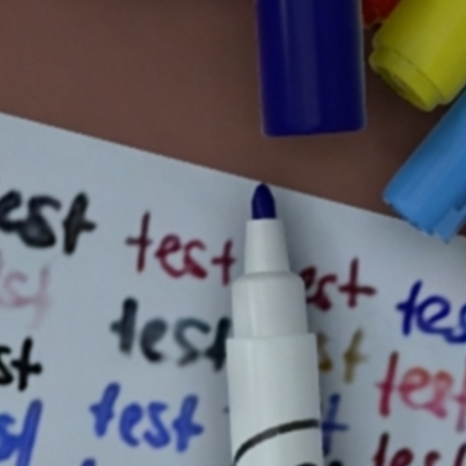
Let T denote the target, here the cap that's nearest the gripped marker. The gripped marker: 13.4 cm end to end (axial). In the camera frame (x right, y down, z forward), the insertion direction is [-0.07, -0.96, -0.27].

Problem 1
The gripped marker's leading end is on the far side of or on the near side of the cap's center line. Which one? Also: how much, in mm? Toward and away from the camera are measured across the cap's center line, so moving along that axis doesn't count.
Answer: Hard to tell from this view: probably between 5.0 mm to the far side and 35.0 mm to the far side. A closer look or another angle would help.

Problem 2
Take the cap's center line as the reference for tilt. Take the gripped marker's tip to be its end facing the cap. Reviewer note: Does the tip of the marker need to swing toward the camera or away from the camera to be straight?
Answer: The tip needs to swing 13.7° toward the camera.

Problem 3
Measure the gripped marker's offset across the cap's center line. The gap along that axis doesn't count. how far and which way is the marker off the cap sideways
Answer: 9.0 mm left
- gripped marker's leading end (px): [262, 182]
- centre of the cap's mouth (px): [313, 133]
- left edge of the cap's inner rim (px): [270, 136]
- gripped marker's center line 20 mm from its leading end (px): [268, 296]
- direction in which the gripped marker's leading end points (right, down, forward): [-0.06, -1.00, -0.03]
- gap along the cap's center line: 8.0 mm
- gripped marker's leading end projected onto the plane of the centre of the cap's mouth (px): [259, 135]
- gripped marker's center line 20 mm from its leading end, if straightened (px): [269, 294]
